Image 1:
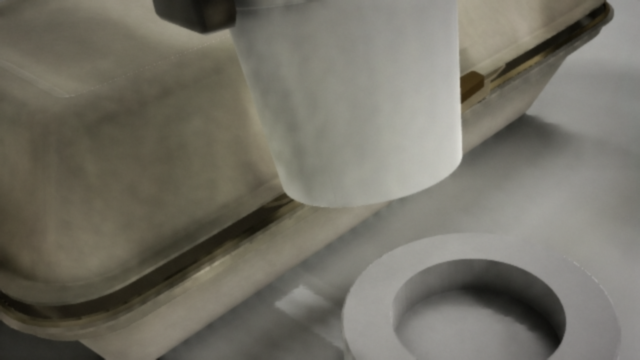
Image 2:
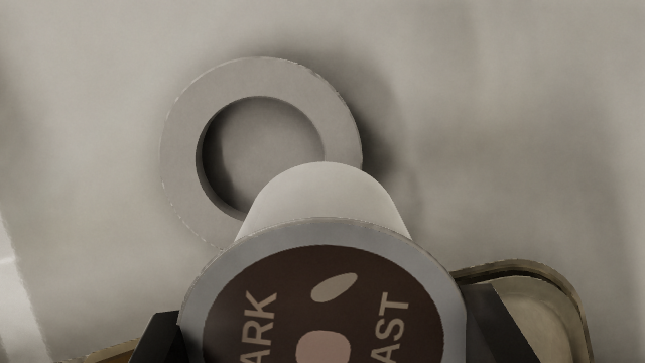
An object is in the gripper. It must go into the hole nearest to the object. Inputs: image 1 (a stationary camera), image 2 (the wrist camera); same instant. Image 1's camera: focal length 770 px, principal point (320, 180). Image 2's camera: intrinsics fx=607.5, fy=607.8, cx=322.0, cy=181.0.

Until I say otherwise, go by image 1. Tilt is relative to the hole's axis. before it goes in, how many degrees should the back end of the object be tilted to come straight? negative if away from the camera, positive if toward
+10°
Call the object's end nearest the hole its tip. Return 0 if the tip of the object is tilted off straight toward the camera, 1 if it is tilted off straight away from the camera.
0
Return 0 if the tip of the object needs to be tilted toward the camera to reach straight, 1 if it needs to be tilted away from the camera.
1
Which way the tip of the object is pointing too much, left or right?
It points too much to the right.
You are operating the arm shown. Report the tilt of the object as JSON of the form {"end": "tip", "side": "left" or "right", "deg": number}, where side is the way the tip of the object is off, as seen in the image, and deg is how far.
{"end": "tip", "side": "right", "deg": 7}
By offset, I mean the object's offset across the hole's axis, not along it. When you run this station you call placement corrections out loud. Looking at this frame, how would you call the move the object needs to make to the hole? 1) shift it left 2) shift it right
2
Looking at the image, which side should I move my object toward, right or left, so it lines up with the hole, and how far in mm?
Right, 21.8 mm
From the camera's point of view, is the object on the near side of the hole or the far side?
The near side.
